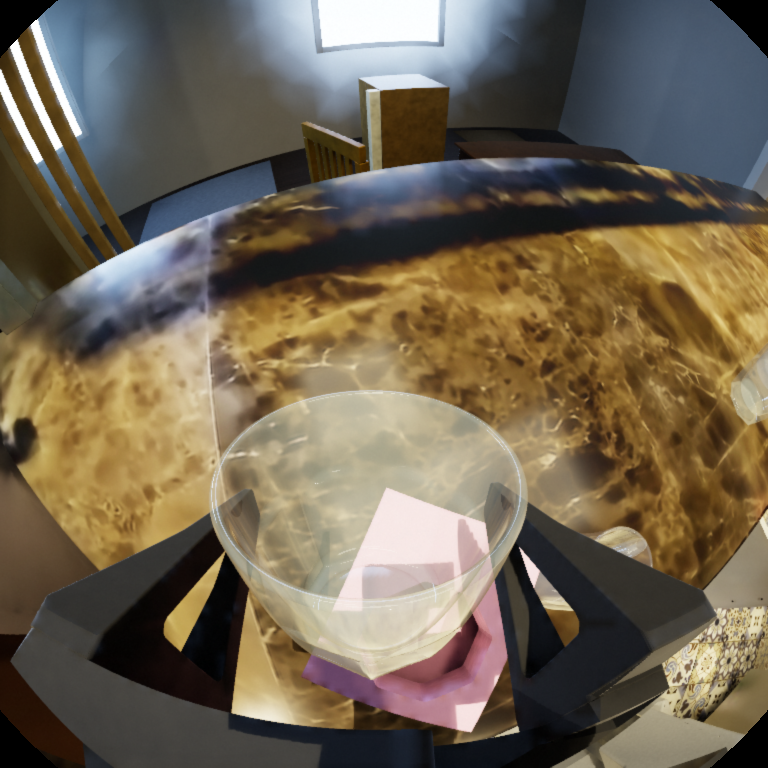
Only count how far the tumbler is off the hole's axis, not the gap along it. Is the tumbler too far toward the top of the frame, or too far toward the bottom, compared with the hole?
Too far toward the top
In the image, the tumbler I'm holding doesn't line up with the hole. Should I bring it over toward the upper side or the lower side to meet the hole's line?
lower
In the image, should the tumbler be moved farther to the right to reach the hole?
Yes
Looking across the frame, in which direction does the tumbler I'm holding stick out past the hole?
To the left.
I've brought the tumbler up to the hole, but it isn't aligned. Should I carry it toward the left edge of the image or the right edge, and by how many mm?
The right edge, 26.1 mm
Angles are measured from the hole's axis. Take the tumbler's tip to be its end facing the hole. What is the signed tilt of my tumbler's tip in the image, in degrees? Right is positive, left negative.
-2°
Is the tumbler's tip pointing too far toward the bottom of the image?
Yes
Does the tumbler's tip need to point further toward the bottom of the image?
No
